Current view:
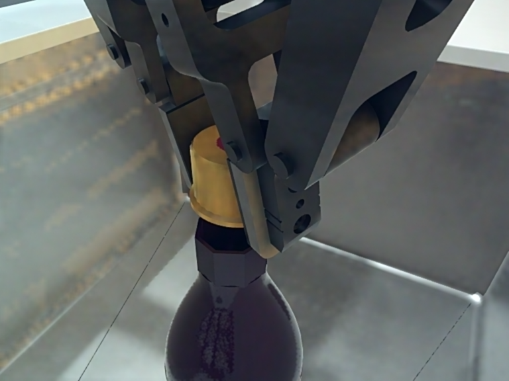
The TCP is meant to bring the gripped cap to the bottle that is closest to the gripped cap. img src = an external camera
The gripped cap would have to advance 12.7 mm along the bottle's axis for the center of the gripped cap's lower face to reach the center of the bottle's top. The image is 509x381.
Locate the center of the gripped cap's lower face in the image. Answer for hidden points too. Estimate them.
(240, 195)
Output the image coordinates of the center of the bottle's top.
(231, 228)
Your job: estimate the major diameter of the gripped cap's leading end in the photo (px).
100
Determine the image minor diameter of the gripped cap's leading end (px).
58
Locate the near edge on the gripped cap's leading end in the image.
(241, 227)
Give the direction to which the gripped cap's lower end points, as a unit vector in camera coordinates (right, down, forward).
[-0.01, 0.82, 0.57]
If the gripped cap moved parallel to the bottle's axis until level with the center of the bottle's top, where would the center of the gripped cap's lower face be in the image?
(240, 224)
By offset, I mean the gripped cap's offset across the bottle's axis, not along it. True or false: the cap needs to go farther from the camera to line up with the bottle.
False
